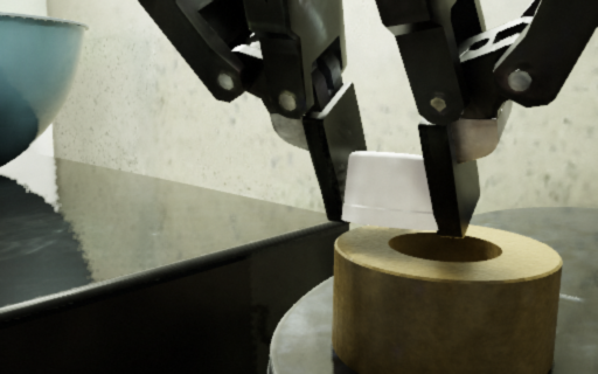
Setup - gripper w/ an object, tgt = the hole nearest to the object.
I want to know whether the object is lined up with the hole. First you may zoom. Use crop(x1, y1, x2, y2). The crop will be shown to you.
crop(228, 4, 598, 374)
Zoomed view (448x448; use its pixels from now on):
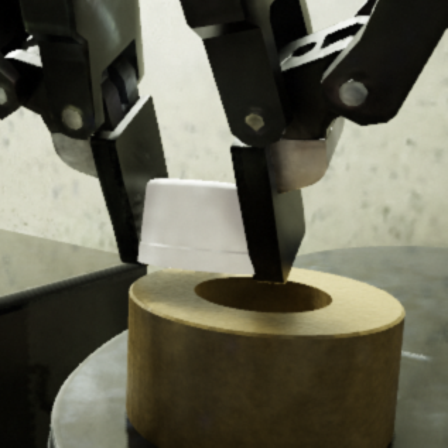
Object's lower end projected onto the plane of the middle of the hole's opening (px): (198, 284)
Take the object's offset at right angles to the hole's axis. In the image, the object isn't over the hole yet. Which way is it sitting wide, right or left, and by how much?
Left, 15 mm
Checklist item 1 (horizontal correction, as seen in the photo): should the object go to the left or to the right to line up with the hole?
Right
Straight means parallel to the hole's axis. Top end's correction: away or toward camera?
toward
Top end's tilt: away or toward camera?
away
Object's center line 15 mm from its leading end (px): (204, 204)
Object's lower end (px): (198, 267)
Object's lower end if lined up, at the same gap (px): (263, 275)
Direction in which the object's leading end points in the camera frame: [-0.09, 1.00, 0.01]
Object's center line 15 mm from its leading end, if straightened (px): (201, 205)
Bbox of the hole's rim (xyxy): [194, 276, 332, 312]
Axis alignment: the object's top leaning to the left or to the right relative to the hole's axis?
Right
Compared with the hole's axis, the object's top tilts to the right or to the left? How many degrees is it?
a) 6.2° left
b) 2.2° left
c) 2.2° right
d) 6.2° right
c
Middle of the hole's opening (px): (261, 293)
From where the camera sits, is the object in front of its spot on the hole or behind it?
behind
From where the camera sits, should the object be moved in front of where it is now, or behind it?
in front
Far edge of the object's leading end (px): (200, 264)
